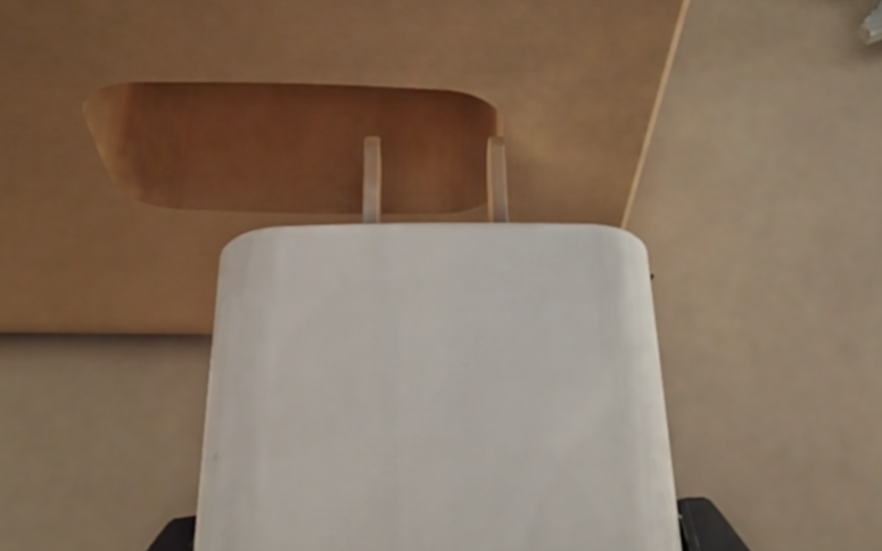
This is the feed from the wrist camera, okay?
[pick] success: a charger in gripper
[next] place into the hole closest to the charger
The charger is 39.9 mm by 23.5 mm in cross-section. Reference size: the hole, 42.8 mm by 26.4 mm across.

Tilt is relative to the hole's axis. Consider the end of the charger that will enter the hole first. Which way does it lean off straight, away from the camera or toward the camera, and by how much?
Away from the camera, 1.9°
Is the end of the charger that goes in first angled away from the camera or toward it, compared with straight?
away
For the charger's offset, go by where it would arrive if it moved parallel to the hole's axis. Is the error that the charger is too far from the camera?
No
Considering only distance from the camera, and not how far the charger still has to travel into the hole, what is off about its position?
It is too close to the camera
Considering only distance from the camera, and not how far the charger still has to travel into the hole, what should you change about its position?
Move it farther from the camera
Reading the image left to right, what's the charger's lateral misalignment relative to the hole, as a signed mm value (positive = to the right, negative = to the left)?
+13.8 mm
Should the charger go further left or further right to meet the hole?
left
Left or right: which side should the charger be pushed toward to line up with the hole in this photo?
left
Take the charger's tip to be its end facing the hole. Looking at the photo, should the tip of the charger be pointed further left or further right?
It should be pointed further right.
